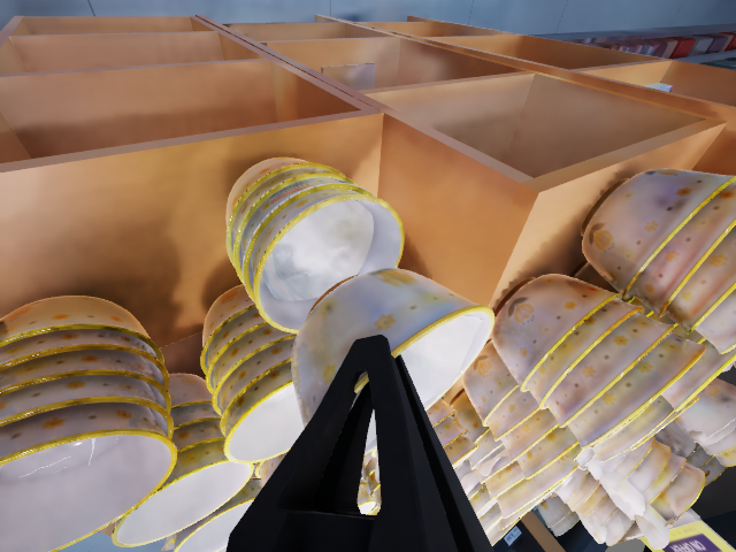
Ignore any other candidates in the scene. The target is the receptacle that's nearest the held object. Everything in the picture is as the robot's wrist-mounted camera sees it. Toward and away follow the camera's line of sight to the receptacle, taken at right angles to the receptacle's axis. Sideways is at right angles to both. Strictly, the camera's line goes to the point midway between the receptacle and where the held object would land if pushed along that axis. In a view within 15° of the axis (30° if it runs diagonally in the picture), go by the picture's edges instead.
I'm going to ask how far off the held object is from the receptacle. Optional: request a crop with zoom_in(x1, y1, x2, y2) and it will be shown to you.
zoom_in(130, 50, 490, 410)
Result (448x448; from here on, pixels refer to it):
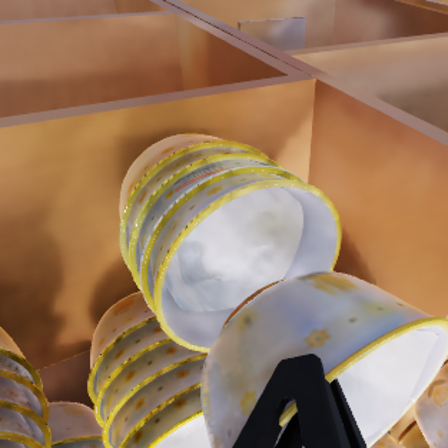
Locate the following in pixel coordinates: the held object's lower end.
(269, 323)
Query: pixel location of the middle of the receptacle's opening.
(258, 276)
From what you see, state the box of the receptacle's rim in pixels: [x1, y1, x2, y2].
[162, 187, 337, 348]
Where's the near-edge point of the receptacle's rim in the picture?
(211, 213)
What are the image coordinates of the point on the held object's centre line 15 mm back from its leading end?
(285, 343)
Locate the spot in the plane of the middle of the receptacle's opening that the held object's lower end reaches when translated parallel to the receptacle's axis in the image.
(238, 284)
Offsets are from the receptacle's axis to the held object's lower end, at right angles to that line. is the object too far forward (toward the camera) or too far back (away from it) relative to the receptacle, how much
too far forward, 5.9 mm
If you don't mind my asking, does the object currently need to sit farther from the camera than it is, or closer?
farther
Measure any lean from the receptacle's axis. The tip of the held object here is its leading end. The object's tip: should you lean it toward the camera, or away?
away
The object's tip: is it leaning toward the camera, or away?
toward
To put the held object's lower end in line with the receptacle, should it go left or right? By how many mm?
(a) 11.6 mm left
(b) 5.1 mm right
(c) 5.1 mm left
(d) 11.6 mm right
d
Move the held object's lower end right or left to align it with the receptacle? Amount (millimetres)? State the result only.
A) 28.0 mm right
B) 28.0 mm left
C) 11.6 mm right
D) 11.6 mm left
C
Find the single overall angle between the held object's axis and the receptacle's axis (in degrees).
3
